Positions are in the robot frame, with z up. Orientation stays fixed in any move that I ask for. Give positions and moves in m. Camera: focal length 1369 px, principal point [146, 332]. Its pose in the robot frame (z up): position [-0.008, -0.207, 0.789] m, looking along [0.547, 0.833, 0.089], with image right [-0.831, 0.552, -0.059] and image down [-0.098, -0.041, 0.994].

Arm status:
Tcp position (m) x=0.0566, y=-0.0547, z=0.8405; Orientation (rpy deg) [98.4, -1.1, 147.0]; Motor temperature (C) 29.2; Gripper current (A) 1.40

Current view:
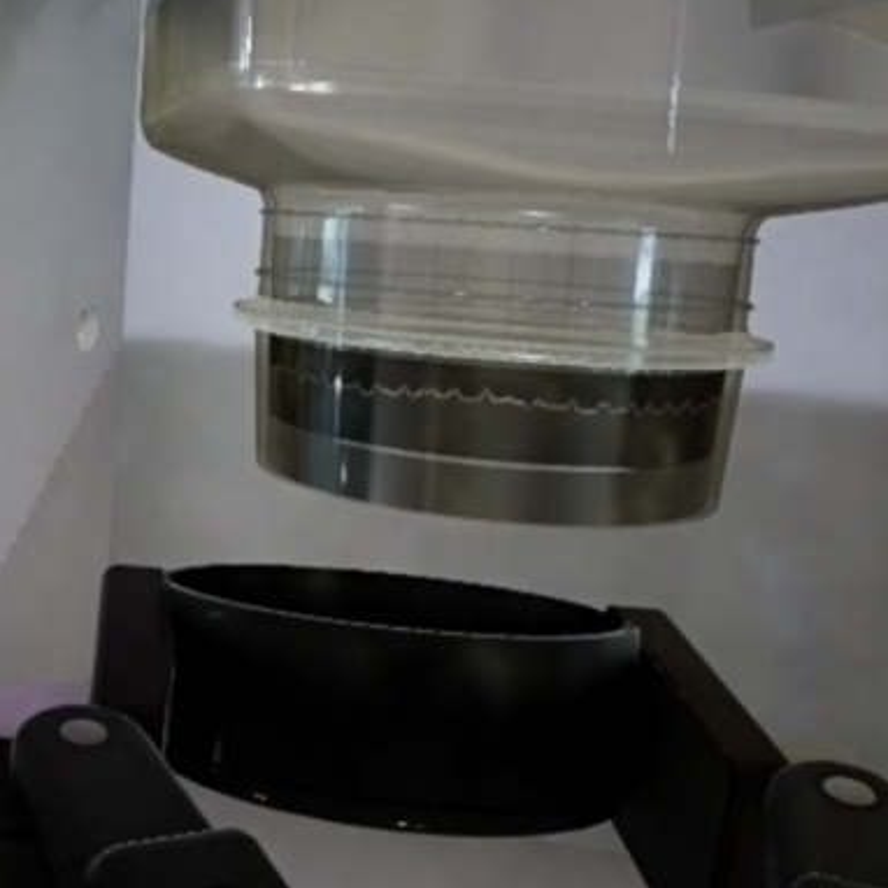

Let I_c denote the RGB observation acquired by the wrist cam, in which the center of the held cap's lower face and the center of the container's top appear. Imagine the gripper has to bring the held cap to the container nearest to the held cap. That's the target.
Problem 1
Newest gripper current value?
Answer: 1.40 A
